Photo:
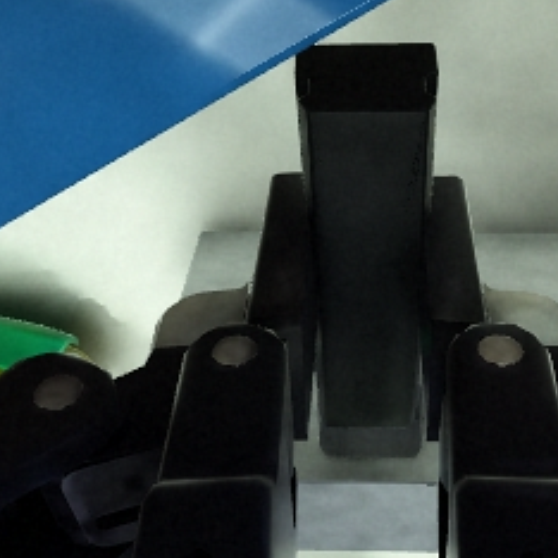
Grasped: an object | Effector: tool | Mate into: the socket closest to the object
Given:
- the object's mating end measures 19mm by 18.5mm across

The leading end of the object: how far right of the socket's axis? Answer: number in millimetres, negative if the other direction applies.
-1
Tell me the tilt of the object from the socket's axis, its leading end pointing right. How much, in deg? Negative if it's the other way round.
0
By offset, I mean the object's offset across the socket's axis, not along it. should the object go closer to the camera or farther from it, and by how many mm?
farther from the camera, 6 mm
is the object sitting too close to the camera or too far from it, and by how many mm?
too close to the camera, 6 mm
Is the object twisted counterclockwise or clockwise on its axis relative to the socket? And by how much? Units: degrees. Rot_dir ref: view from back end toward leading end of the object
Counterclockwise, 1 deg
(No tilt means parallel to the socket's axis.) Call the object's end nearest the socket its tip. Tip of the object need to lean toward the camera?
Yes
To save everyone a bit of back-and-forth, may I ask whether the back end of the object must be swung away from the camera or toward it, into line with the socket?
Away
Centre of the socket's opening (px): x=369, y=418
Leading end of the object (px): x=366, y=389
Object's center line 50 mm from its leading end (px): x=364, y=183
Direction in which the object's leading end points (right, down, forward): [0.01, 0.66, 0.75]
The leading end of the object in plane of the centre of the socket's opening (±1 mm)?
No
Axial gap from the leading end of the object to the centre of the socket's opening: 14 mm
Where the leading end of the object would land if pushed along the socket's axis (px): x=366, y=440
